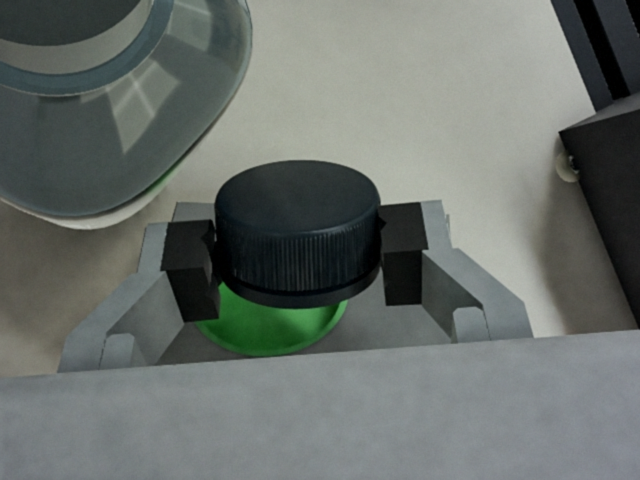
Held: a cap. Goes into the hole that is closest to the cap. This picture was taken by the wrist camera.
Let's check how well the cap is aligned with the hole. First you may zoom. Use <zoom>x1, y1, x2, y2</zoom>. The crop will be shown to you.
<zoom>90, 90, 480, 480</zoom>
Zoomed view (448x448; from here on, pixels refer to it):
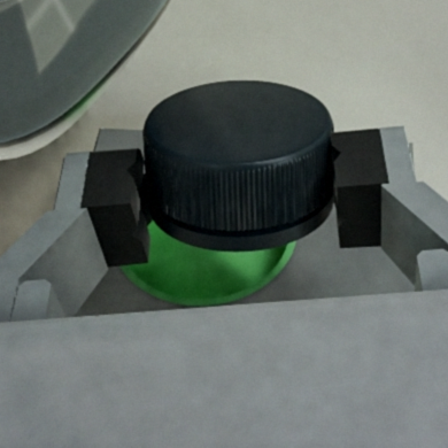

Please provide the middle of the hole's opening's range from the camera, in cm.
21.5 cm

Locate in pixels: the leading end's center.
(241, 198)

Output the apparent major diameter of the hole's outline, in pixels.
172

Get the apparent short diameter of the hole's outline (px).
136

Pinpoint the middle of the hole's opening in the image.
(204, 226)

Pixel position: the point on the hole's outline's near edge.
(208, 299)

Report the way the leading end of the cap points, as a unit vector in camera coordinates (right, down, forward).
[0.02, 0.86, 0.50]

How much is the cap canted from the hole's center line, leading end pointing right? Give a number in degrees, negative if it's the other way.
-1

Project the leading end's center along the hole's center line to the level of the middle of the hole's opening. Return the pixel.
(244, 278)

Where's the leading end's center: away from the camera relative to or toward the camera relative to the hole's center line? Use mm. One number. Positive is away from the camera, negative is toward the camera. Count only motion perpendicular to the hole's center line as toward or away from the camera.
-16.4

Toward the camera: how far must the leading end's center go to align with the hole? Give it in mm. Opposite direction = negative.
-16.4

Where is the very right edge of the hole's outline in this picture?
(290, 219)

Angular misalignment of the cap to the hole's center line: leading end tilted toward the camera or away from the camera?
Toward

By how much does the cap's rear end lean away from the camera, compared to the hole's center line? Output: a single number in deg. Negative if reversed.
19

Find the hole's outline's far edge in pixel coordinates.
(200, 162)

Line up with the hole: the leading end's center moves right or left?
Left

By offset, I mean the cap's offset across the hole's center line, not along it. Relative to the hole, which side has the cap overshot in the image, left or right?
Right

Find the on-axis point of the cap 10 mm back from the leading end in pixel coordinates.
(239, 156)
